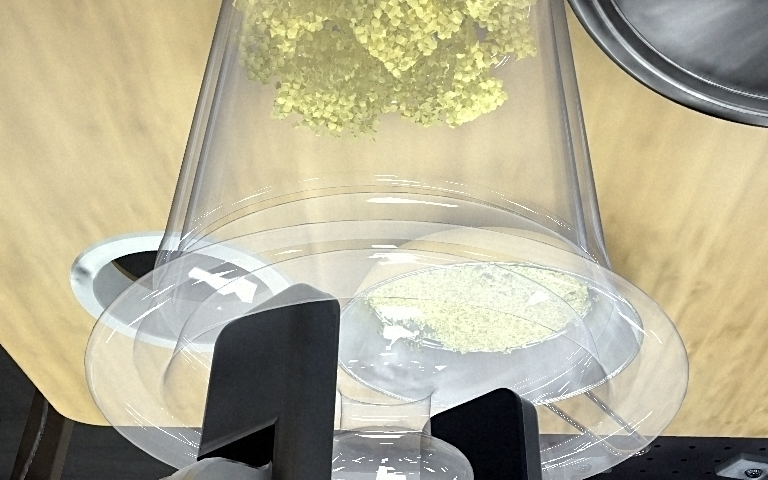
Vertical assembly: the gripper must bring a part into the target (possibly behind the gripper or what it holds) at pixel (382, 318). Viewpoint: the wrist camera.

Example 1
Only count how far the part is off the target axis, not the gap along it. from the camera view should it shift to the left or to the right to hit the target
to the left
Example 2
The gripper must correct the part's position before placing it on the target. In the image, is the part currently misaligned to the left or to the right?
To the right
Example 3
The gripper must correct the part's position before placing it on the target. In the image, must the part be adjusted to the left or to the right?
To the left
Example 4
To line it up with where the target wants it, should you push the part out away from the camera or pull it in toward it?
Push out
